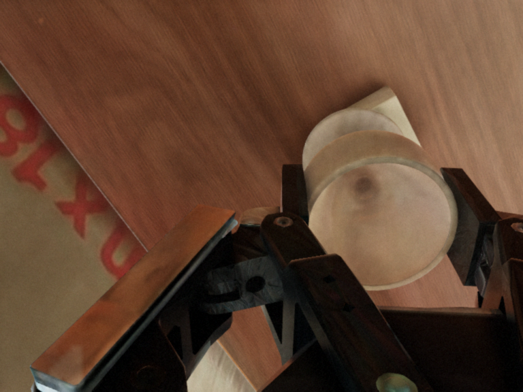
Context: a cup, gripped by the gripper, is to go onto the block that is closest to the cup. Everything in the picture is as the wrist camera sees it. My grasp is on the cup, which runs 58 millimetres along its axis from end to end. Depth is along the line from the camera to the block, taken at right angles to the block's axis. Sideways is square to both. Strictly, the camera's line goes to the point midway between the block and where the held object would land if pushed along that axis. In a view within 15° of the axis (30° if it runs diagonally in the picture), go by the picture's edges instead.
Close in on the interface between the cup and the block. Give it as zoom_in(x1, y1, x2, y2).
zoom_in(180, 0, 470, 290)
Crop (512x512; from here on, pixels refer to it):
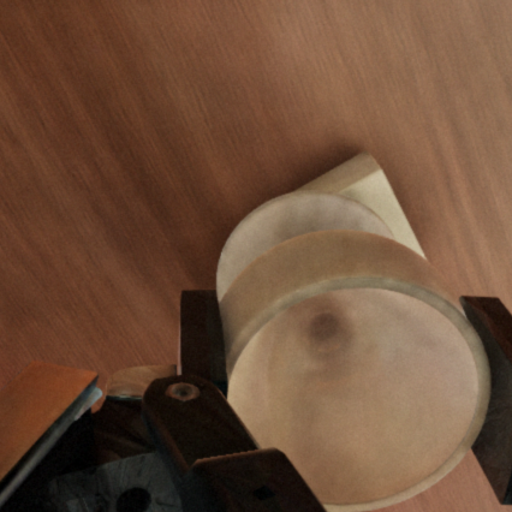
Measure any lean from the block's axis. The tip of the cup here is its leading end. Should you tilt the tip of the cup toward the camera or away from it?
toward
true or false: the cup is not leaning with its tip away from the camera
false
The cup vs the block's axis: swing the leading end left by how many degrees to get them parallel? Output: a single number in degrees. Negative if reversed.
1.0
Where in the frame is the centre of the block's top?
(350, 252)
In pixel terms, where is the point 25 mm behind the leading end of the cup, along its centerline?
(323, 322)
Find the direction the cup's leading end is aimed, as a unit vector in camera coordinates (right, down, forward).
[0.04, -0.45, 0.89]
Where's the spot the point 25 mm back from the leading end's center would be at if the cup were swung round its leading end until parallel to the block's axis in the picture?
(328, 328)
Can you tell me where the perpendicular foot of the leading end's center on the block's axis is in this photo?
(353, 259)
